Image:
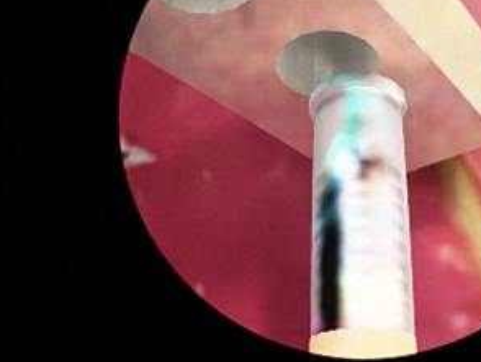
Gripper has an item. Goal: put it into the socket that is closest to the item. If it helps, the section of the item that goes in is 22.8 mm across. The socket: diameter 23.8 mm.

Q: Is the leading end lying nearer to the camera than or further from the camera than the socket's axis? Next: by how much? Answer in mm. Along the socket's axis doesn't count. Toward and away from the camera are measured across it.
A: Further, 9.9 mm
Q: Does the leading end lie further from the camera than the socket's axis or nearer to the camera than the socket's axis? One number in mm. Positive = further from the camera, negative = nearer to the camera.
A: 9.9
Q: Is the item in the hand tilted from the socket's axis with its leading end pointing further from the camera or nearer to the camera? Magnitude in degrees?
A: 0 degrees
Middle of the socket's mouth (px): (328, 66)
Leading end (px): (357, 100)
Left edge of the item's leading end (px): (309, 100)
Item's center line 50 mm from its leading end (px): (361, 300)
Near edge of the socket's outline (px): (326, 29)
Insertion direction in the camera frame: [-0.01, -0.94, 0.33]
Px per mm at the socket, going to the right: 4.4
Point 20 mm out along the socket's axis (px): (327, 138)
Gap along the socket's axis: 2.3 mm
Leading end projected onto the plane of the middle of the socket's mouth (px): (357, 92)
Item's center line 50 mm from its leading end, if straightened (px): (362, 300)
